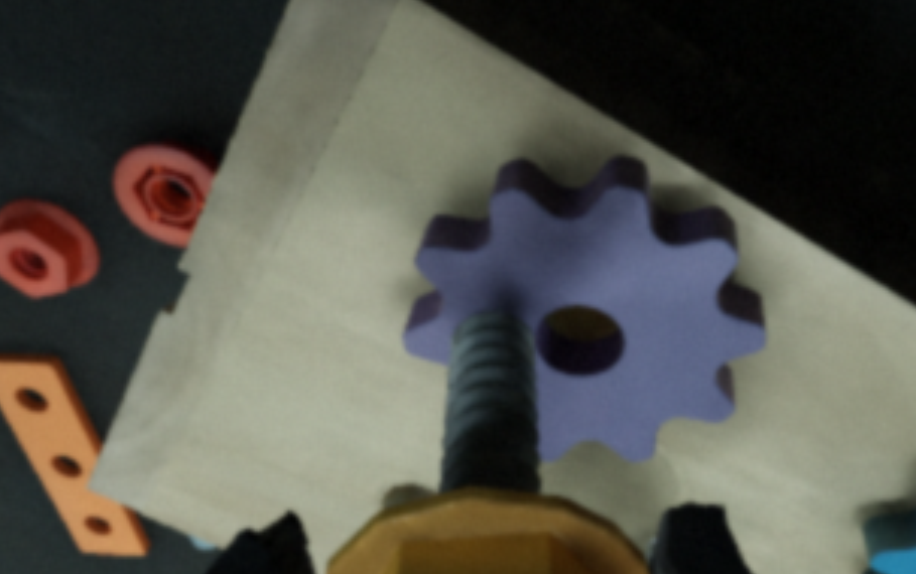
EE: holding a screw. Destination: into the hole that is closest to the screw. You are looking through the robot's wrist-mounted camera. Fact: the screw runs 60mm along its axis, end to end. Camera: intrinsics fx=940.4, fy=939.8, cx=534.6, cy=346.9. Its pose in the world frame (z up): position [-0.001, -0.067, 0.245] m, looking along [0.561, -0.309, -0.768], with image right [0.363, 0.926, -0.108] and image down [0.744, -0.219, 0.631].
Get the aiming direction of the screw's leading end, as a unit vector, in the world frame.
[0.00, -0.14, -0.99]
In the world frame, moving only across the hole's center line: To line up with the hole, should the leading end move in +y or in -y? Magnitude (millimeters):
+y, 9.5 mm
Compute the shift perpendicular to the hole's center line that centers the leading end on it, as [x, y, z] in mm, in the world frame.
[7.8, 9.5, 0.0]
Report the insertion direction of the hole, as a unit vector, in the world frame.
[0.00, 0.00, -1.00]
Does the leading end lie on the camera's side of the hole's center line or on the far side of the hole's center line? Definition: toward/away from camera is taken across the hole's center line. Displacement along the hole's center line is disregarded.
Camera's side
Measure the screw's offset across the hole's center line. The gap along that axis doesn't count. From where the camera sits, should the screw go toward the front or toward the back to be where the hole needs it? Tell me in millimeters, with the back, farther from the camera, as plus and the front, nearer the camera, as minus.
+2.3 mm
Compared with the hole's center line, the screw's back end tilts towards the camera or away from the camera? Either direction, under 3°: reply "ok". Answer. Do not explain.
Towards
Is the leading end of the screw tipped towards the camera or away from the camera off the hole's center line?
Away
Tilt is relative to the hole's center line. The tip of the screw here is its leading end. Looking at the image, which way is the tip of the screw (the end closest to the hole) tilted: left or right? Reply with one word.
left
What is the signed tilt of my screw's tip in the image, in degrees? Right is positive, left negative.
-7°
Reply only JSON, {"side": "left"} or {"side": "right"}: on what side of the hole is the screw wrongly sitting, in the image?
{"side": "left"}
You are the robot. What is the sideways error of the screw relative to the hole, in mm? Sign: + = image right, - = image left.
-12.1 mm
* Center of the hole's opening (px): [579, 342]
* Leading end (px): [496, 337]
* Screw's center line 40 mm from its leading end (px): [493, 553]
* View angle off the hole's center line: 39°
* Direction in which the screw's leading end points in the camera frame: [-0.03, -0.60, 0.80]
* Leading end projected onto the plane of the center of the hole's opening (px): [500, 316]
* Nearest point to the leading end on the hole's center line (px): [576, 363]
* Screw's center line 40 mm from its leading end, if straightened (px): [445, 563]
